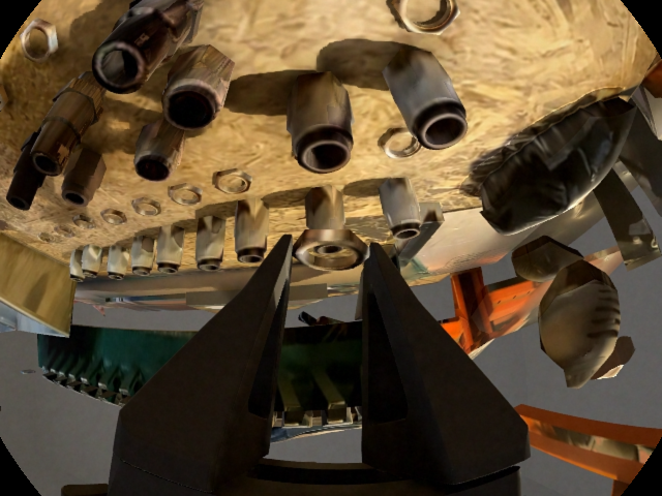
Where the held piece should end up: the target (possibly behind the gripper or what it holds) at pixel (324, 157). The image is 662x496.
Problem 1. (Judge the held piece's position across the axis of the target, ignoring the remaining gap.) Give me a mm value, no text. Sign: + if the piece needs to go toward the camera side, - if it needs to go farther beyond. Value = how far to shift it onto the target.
9.2
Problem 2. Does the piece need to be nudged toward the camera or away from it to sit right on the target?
Toward it
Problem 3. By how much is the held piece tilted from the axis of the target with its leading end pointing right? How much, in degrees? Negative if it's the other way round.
+8
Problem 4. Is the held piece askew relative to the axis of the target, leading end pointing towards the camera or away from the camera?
Away
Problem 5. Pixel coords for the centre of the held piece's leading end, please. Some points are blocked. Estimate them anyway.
[330, 247]
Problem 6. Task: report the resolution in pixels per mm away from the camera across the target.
1.6
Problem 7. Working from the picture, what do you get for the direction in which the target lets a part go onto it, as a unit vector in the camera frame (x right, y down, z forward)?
[-0.09, -0.93, 0.35]
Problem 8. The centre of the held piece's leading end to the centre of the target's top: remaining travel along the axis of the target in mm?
34.2 mm
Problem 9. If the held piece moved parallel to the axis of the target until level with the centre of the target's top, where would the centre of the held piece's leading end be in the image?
[322, 171]
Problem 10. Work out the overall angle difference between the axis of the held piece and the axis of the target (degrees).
11°
